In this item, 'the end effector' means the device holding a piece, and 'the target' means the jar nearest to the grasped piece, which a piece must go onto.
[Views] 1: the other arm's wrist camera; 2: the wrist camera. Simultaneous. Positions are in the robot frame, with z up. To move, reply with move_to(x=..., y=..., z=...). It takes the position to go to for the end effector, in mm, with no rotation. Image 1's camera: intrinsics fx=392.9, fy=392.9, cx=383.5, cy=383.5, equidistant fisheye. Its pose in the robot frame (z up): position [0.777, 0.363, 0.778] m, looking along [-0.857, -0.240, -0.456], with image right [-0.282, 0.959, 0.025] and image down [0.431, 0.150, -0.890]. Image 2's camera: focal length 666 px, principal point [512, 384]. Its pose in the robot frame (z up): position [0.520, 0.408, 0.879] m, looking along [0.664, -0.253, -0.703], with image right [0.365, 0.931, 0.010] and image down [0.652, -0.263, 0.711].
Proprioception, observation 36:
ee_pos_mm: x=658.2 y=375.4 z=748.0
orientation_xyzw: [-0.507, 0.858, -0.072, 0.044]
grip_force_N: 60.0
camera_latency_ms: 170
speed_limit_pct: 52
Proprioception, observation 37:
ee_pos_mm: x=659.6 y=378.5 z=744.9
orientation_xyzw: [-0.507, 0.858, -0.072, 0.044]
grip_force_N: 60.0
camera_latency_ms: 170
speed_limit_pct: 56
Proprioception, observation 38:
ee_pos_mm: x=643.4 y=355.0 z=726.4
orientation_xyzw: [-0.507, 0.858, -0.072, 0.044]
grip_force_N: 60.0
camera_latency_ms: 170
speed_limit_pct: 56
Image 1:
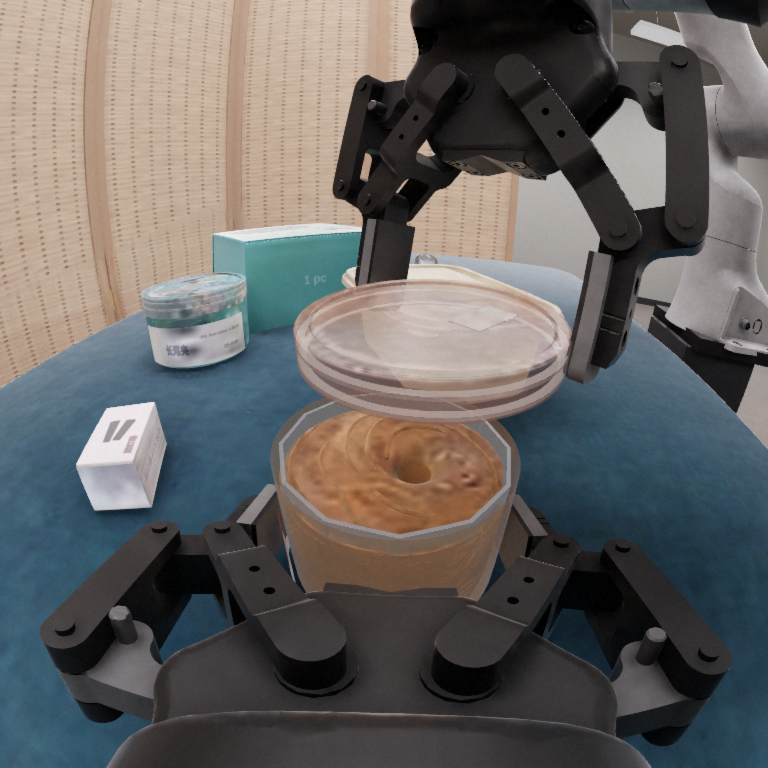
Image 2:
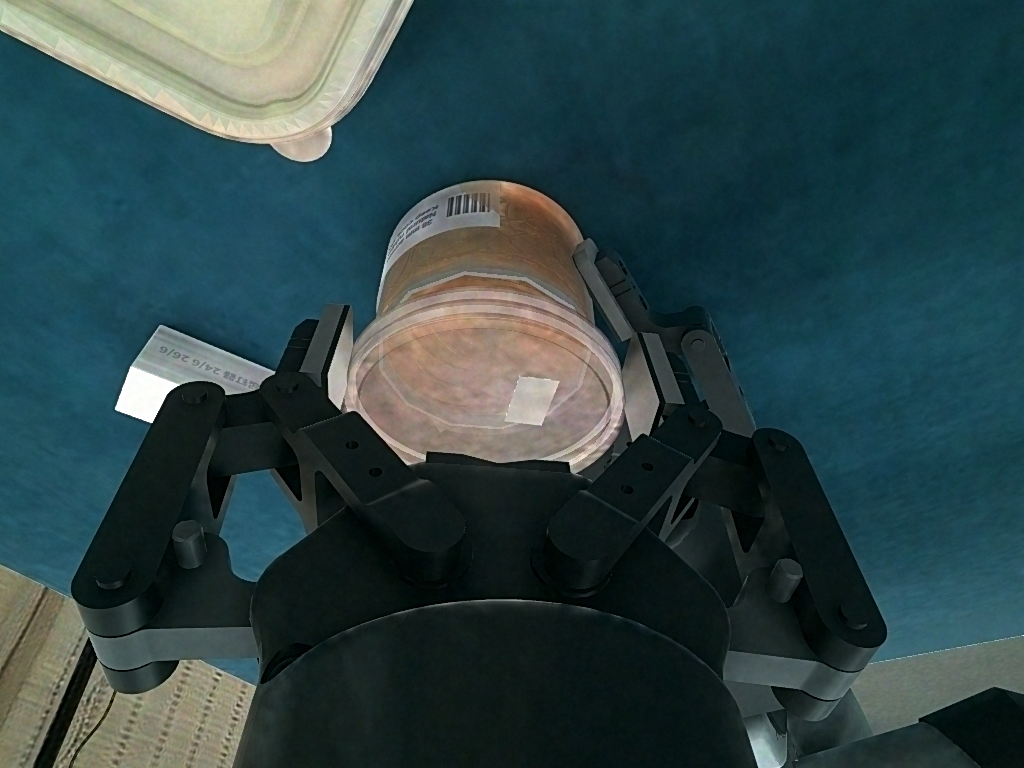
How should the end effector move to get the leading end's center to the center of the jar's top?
move_to(x=657.9, y=347.8, z=694.9)
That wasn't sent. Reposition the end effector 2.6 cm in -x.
move_to(x=617.4, y=355.0, z=726.4)
